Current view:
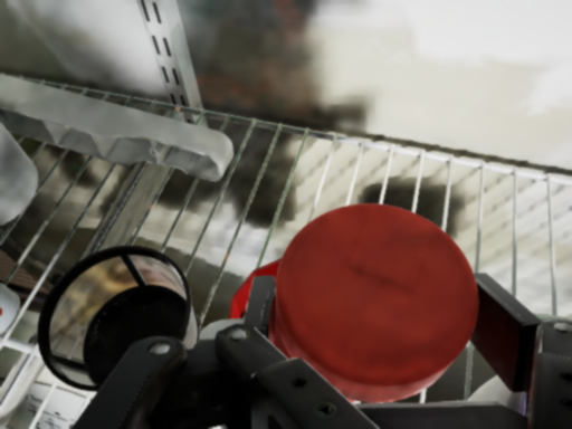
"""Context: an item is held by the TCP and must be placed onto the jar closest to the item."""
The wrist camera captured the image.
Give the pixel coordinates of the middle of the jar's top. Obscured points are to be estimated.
(298, 318)
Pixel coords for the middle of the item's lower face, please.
(367, 309)
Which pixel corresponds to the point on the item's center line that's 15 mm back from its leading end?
(372, 291)
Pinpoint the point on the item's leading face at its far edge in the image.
(372, 232)
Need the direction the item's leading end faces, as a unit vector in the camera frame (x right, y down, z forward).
[0.03, 0.55, 0.83]
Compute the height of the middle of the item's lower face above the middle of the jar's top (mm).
20.2
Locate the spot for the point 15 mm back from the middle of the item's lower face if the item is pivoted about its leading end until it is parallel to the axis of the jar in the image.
(372, 291)
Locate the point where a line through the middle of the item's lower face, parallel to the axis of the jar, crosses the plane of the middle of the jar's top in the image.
(361, 328)
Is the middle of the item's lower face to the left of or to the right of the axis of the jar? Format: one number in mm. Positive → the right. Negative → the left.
25.0
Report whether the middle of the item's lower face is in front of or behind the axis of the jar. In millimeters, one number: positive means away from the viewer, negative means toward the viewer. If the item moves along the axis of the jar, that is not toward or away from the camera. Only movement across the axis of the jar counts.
-0.3
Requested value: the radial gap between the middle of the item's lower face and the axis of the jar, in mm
25.0
